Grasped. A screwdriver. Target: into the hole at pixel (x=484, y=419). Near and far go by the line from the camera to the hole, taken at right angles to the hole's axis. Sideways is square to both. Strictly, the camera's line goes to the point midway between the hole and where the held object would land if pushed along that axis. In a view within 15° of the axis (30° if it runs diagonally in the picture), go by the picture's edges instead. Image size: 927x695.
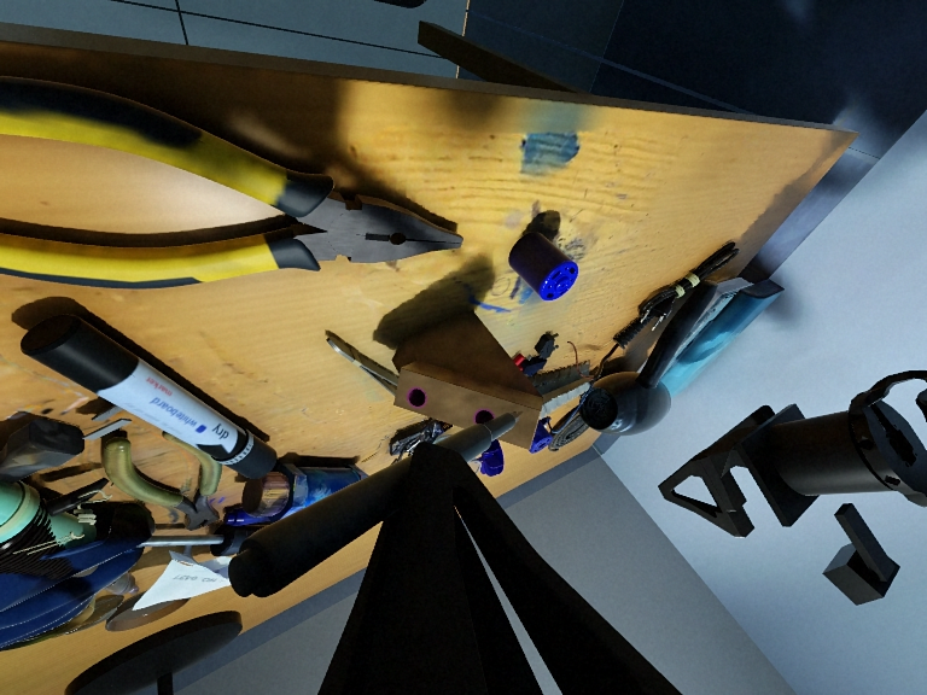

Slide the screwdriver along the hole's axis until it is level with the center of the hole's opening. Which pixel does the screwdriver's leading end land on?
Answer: (521,411)
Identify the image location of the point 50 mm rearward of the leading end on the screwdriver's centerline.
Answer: (476,439)
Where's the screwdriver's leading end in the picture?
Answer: (521,412)
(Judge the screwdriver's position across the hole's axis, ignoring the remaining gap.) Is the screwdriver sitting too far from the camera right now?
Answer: No
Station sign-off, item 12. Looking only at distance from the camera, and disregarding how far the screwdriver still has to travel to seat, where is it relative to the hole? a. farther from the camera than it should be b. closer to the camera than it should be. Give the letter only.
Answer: b
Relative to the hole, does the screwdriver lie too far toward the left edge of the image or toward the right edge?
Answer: It lies too far toward the right edge.
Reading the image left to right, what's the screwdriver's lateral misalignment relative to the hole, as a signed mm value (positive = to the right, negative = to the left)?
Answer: +14.8 mm
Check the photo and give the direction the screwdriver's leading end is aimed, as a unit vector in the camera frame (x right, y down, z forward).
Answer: [0.47, -0.03, 0.88]
